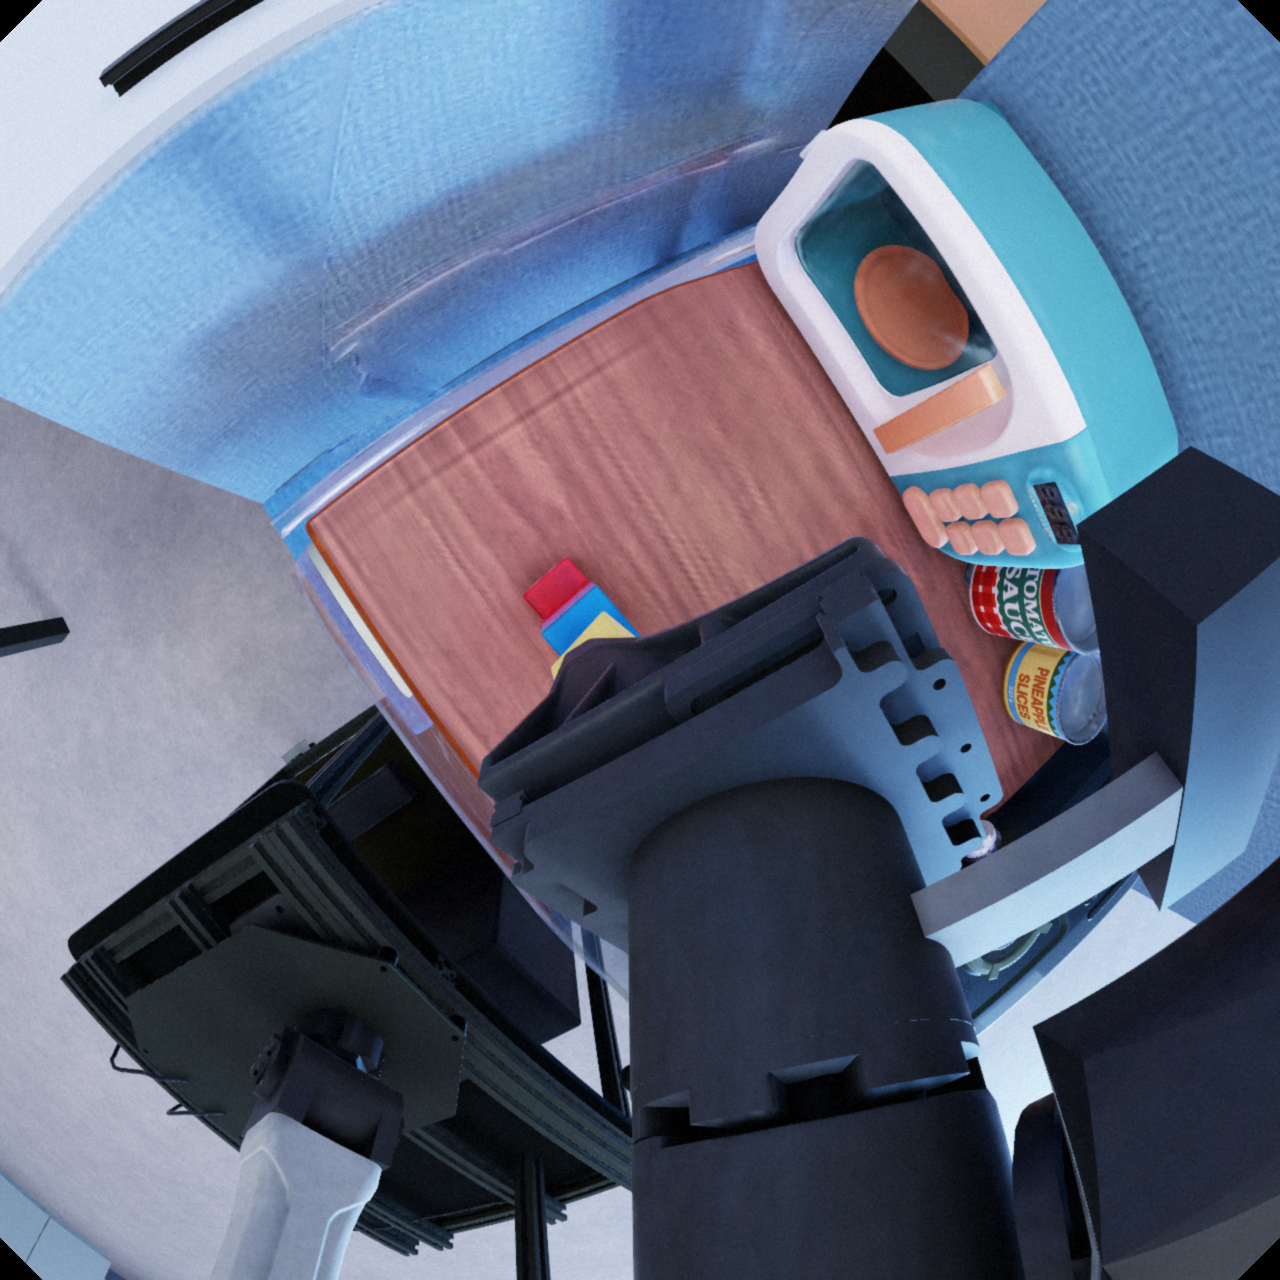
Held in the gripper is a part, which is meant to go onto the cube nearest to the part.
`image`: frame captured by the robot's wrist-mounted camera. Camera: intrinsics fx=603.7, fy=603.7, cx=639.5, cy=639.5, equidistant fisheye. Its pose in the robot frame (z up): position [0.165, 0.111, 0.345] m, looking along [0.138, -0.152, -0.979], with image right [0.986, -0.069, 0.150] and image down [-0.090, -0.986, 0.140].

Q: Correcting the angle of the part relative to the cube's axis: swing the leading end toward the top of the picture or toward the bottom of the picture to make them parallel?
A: down
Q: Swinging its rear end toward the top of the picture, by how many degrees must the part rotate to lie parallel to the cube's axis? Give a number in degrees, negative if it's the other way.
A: 14
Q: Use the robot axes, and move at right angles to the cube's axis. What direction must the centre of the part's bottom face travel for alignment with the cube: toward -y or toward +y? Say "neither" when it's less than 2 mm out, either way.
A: +y
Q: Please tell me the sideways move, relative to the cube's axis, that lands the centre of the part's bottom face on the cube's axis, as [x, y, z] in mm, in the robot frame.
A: [-3.4, 8.1, 0.0]
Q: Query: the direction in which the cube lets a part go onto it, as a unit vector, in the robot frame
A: [0.00, 0.00, -1.00]
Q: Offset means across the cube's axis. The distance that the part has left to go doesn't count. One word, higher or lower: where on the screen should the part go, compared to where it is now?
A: higher
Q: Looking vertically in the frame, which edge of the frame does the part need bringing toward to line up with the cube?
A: The top edge
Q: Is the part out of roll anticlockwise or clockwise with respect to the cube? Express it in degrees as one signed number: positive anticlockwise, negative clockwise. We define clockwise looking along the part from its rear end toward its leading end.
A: 9
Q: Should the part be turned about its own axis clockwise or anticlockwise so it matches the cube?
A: clockwise
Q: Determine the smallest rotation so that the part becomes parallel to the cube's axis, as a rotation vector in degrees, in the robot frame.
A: [-15, -6, 0]
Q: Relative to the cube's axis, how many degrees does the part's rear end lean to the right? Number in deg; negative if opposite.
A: 7
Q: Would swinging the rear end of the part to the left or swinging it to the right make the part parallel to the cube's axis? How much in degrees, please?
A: 7° left
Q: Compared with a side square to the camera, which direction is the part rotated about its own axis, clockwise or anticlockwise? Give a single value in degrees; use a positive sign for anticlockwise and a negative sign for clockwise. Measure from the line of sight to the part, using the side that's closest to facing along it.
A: 22
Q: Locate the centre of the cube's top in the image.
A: (593, 637)
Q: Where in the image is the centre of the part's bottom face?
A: (606, 662)
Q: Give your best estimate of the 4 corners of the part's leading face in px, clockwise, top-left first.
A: (602, 609), (660, 657), (610, 711), (549, 667)
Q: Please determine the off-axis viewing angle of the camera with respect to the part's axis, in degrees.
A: 28
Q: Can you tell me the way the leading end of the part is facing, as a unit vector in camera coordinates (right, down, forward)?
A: [-0.27, -0.38, 0.89]
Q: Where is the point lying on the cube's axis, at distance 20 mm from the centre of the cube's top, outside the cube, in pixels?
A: (597, 645)
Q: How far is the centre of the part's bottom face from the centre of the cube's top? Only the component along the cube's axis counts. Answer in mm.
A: Hard to tell when looking along the axis: about 0 to 21 mm. A look from the side would help.
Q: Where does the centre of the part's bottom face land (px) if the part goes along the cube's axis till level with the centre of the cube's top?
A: (603, 657)
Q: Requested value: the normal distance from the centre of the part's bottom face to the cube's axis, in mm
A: 8.8
